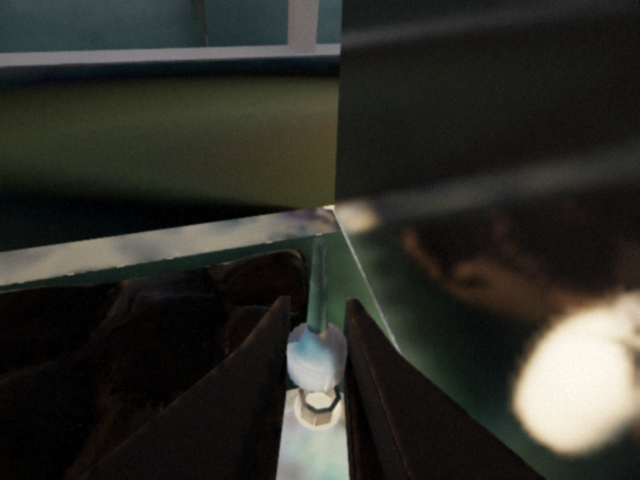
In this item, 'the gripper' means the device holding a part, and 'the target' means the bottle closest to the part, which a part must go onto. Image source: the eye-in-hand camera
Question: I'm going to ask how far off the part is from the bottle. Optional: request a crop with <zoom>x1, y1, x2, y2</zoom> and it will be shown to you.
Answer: <zoom>220, 240, 460, 480</zoom>
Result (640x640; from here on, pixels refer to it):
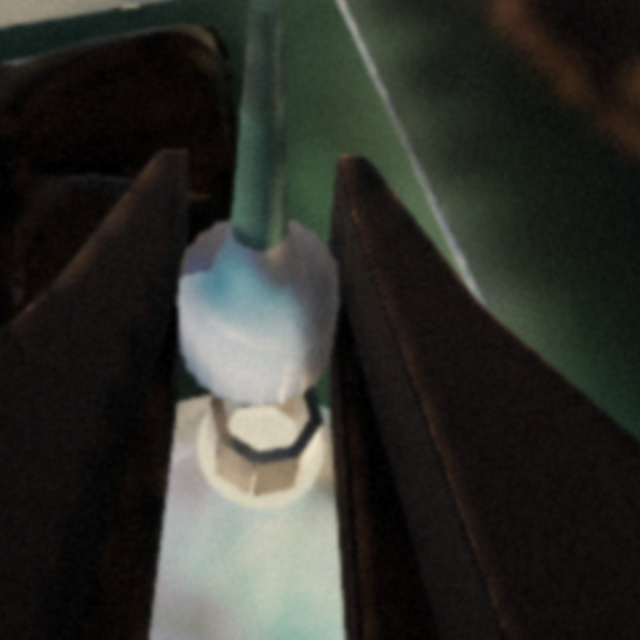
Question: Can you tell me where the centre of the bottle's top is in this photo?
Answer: (266, 409)
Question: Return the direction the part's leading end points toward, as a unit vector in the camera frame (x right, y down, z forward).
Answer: [-0.02, 0.73, 0.68]
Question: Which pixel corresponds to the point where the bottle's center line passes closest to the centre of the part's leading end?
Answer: (275, 349)
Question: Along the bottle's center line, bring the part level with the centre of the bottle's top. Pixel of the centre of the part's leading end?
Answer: (248, 393)
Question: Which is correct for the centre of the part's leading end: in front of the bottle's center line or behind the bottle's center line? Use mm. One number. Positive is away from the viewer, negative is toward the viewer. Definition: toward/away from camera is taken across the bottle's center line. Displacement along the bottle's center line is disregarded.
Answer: 1.5
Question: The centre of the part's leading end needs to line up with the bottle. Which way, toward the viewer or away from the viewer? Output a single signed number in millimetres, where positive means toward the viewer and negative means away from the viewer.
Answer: 1.5
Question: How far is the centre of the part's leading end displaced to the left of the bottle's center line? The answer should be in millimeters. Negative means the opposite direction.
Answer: 2.1
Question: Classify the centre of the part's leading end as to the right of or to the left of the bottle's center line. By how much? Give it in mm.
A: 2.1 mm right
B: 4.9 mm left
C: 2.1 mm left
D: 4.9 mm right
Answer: C
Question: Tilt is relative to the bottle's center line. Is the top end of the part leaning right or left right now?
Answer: Left
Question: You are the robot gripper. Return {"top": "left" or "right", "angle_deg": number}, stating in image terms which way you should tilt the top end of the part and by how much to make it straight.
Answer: {"top": "right", "angle_deg": 3}
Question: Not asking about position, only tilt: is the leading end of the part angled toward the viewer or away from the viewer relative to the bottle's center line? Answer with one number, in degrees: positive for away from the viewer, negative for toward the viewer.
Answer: 1
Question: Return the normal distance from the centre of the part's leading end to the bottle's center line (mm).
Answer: 2.6
